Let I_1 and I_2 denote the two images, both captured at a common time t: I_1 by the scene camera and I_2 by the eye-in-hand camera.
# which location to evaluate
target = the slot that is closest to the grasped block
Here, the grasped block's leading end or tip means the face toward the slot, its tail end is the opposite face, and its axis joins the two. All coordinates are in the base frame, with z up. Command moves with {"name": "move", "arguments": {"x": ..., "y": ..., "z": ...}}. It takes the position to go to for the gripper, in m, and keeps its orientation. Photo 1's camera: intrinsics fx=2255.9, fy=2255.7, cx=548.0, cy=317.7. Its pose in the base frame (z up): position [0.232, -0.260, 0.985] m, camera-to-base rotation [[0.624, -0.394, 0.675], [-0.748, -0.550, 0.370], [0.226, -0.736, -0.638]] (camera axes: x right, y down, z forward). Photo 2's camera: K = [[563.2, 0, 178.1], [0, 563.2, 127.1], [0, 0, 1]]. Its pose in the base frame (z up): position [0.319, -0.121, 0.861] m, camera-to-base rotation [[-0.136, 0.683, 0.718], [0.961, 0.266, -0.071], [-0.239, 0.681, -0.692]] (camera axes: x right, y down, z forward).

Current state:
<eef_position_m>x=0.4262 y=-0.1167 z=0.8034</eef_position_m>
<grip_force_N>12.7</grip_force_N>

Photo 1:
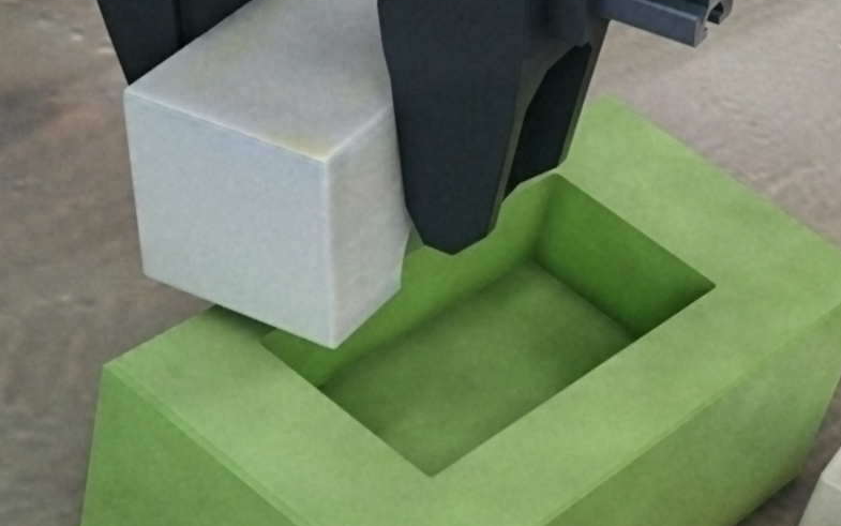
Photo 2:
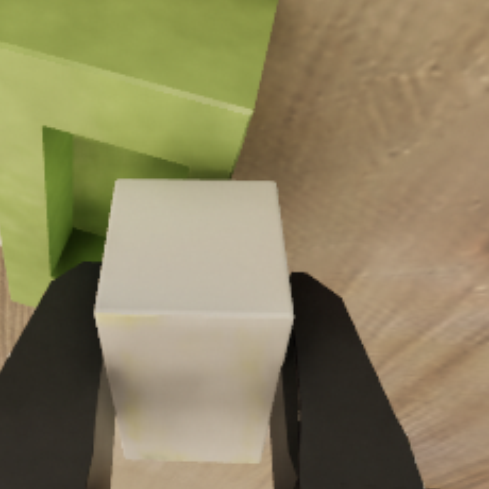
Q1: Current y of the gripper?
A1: -0.1167
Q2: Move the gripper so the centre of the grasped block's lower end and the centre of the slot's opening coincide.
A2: {"name": "move", "arguments": {"x": 0.4299, "y": -0.1390, "z": 0.7973}}
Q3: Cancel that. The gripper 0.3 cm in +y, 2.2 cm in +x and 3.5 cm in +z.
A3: {"name": "move", "arguments": {"x": 0.4482, "y": -0.1137, "z": 0.8384}}
